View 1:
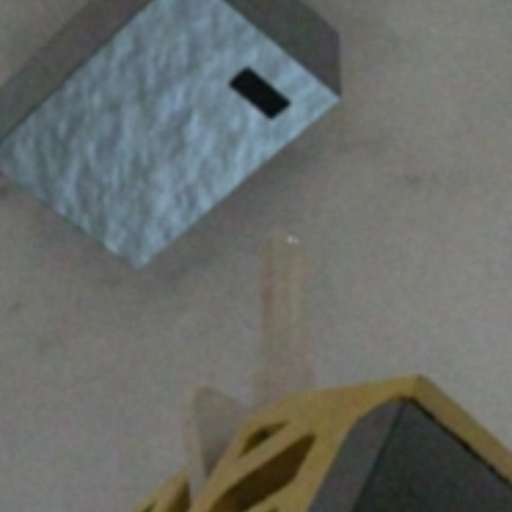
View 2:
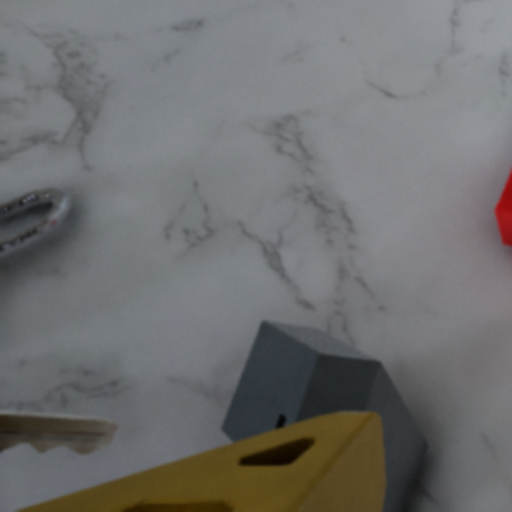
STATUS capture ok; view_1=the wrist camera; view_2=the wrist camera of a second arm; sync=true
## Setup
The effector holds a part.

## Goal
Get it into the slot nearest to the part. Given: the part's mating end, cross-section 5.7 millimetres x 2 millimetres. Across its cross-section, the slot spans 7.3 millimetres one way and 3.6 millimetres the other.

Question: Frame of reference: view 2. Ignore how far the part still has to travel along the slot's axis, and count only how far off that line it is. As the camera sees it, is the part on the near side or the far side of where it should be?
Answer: the near side
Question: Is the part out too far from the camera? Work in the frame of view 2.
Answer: No
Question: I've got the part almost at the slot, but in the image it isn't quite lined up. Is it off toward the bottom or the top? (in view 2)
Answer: bottom
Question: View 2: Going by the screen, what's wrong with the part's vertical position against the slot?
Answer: It's low
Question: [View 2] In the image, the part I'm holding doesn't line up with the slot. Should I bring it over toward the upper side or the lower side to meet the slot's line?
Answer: upper
